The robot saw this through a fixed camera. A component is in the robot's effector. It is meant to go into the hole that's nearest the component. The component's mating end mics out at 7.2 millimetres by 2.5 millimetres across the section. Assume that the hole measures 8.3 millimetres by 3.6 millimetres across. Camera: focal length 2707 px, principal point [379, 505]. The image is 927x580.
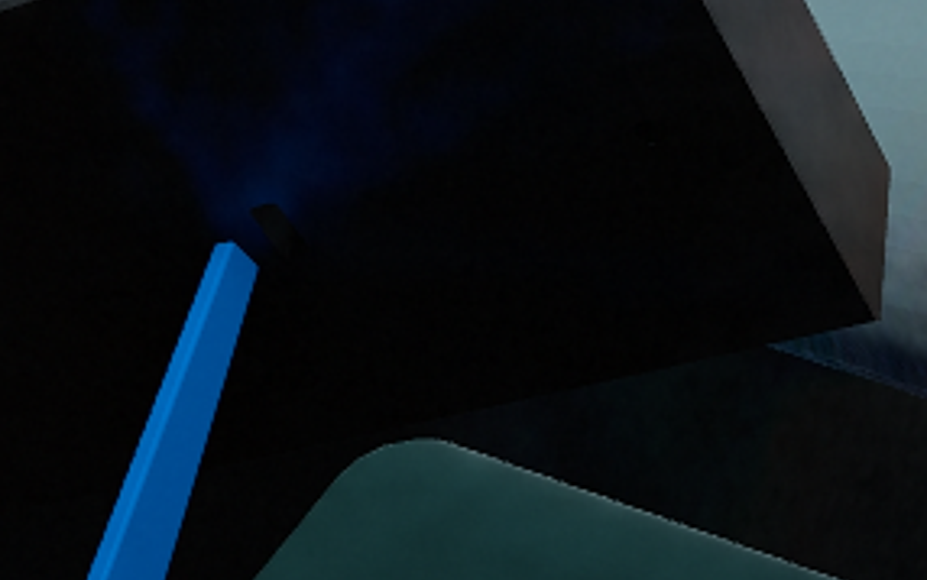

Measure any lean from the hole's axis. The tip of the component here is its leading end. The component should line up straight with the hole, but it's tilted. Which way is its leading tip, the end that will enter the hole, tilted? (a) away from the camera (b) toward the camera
b
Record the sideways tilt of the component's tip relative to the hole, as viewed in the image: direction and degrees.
Right, 3°
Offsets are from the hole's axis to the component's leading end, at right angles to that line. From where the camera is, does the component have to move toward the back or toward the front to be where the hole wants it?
front
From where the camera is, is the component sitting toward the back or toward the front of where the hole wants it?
back
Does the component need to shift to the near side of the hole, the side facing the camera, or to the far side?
near
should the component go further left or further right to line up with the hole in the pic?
further right
